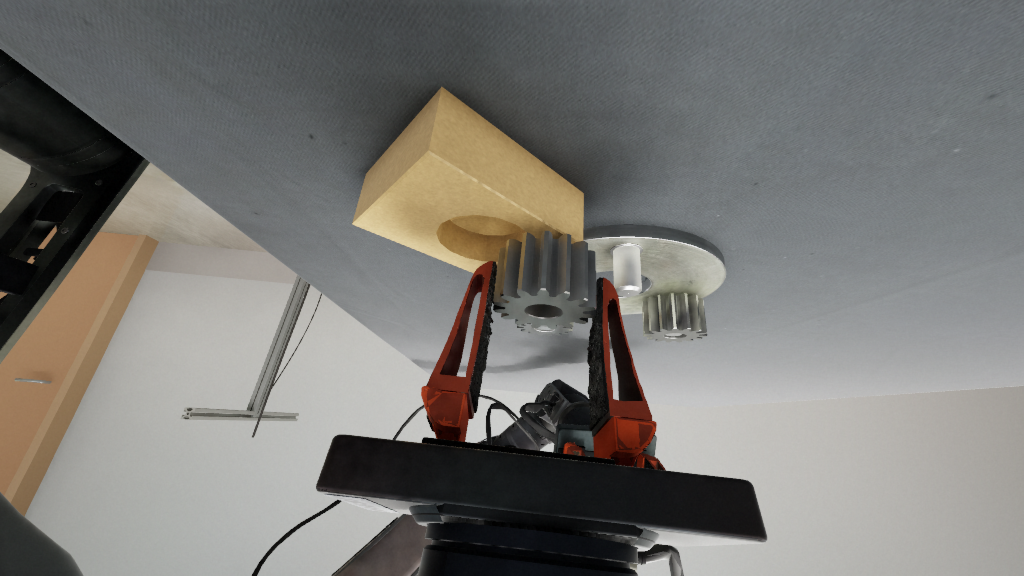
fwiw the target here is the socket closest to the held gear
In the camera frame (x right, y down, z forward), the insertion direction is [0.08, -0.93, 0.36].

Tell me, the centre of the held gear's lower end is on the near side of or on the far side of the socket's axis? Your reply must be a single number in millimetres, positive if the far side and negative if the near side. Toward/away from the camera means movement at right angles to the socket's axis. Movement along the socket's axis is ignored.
-2.8
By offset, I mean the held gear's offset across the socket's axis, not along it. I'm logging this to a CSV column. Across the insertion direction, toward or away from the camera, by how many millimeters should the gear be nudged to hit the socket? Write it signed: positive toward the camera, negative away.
-2.8
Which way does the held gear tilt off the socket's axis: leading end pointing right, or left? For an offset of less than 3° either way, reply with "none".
none
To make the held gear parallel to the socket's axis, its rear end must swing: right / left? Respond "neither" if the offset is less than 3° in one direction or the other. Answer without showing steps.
neither
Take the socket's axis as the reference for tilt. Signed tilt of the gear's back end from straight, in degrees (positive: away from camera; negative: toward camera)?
-4°
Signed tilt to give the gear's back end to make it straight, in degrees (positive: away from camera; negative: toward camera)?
+4°
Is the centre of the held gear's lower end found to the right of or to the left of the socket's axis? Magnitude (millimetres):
28.3 mm right
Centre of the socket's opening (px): [484, 241]
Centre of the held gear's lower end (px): [546, 258]
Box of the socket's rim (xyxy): [436, 215, 532, 261]
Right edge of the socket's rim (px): [532, 245]
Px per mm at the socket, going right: 2.2
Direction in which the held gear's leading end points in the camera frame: [0.09, -0.90, 0.43]
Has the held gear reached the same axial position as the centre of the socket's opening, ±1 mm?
No
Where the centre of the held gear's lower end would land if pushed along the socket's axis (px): [547, 243]
